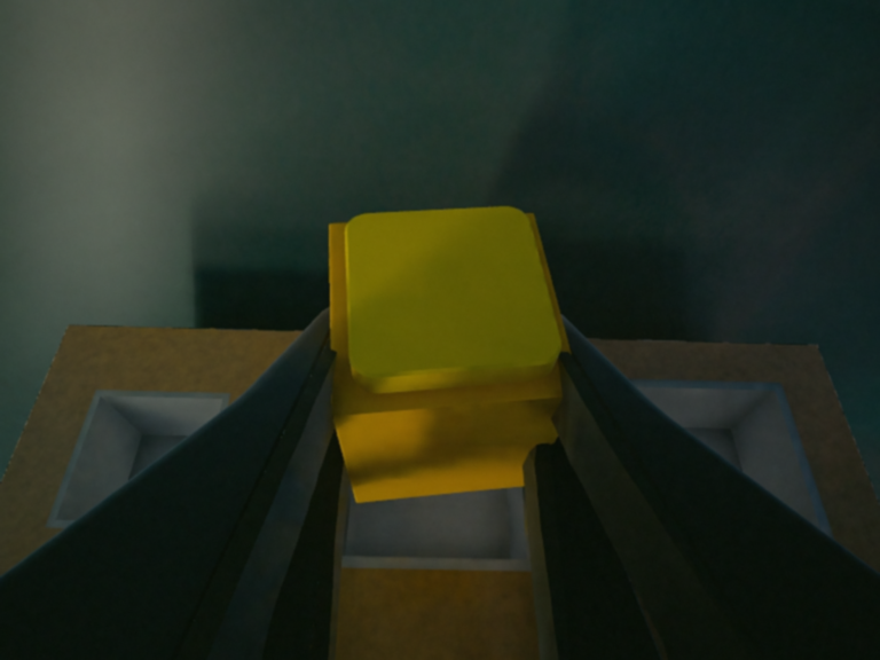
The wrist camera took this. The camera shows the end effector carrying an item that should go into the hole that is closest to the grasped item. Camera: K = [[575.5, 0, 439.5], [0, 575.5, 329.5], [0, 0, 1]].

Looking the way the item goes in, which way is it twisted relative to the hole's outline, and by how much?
Counterclockwise, 7°
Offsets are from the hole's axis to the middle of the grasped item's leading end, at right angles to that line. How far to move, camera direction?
6.1 mm toward the camera.
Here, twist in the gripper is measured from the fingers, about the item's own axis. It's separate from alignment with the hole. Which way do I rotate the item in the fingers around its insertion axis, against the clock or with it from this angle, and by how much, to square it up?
With the clock, 7°
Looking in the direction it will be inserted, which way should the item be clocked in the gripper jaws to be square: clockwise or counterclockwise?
Clockwise
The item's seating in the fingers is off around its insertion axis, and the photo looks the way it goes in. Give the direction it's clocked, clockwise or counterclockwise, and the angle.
counterclockwise, 7°
